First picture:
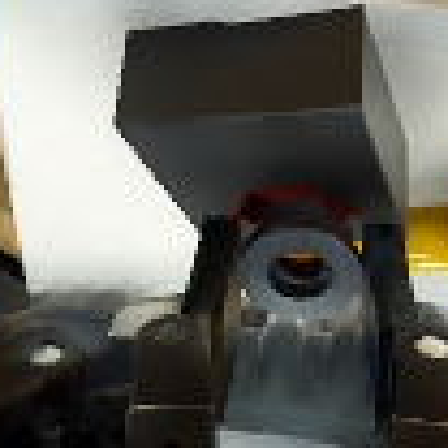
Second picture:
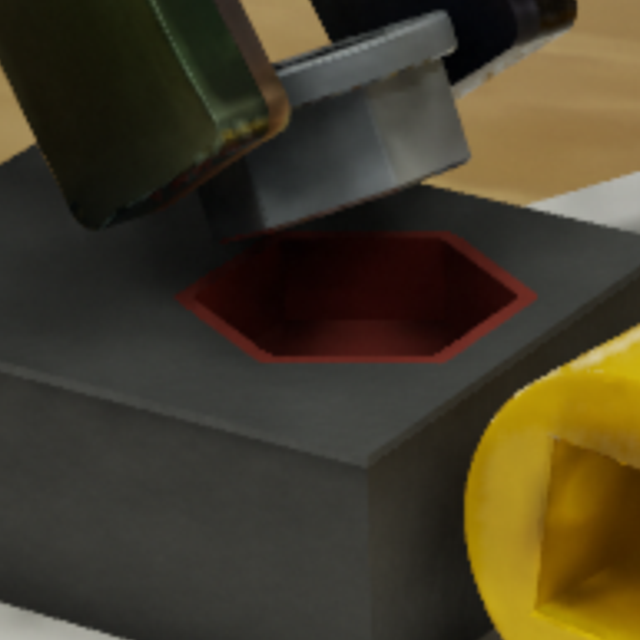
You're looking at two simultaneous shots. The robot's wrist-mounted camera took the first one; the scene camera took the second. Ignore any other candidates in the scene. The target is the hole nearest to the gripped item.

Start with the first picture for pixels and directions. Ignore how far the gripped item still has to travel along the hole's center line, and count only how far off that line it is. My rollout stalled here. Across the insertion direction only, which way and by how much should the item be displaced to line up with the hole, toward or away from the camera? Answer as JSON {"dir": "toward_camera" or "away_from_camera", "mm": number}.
{"dir": "away_from_camera", "mm": 3.1}
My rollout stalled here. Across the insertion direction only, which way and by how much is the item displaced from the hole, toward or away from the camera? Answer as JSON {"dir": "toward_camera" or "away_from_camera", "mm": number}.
{"dir": "toward_camera", "mm": 3.1}
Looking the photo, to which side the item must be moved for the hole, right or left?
Left
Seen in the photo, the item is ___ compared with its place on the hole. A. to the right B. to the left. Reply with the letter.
A
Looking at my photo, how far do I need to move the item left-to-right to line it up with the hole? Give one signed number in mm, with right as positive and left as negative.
-1.9 mm
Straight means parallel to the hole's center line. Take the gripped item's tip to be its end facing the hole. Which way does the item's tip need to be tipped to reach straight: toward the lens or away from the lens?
Toward the lens, by 27°.
